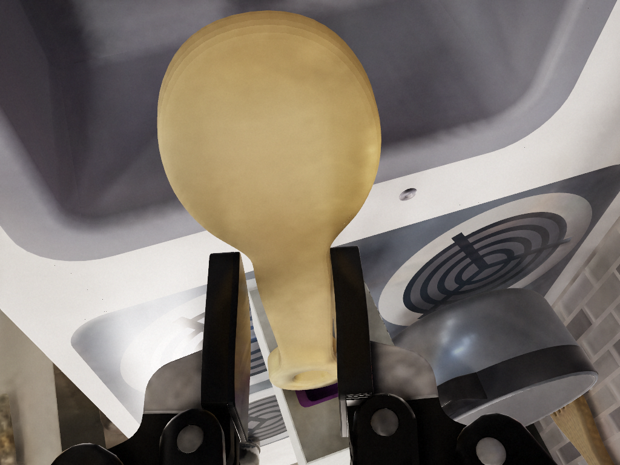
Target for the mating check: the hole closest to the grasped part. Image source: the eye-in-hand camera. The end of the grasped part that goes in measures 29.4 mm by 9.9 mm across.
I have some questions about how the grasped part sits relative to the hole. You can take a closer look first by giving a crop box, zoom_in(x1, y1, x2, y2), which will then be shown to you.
zoom_in(220, 225, 460, 465)
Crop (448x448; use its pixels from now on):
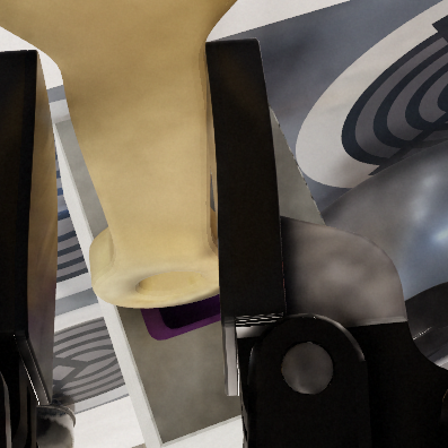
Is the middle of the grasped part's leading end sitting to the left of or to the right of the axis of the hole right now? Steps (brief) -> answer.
Leading end at [171, 285], hole at [229, 279]
Gap along the axis ≈ 1.8 mm
Pushed straight in, it lands at [171, 288]
Its miss has a component of 56.9 px to the left
Scale that way ≈ 4.94 px/mm
Offset = 56.9 / 4.94 = 11.5 mm
Answer: Left
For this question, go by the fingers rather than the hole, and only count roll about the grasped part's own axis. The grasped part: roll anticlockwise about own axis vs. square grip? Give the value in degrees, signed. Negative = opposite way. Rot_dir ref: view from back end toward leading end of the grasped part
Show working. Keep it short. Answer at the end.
Across its leading end, its midline runs from [140, 289] to [202, 280]
Square in the fingers, that would run from [140, 287] to [203, 282]
So it's rolled about 4° anticlockwise
Answer: +4
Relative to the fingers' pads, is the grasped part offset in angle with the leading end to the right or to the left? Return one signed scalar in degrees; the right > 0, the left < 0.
+1
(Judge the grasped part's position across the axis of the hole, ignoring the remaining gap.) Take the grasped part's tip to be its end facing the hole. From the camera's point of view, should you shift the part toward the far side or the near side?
The far side
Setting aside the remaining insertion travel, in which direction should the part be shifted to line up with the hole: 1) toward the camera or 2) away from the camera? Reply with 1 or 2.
2
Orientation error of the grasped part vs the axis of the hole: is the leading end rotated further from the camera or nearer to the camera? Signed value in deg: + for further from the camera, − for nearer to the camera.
+1
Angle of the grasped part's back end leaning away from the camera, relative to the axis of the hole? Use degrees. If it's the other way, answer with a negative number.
-1
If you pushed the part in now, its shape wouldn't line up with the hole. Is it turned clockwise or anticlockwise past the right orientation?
It's turned clockwise past it.
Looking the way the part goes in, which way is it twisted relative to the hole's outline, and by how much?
Clockwise, 12°
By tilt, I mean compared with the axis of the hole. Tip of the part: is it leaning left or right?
Right.
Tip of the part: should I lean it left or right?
Left.
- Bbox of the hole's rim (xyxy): [147, 230, 311, 332]
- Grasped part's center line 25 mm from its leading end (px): [164, 239]
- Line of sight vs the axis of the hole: 20°
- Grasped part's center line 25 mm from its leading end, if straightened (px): [173, 237]
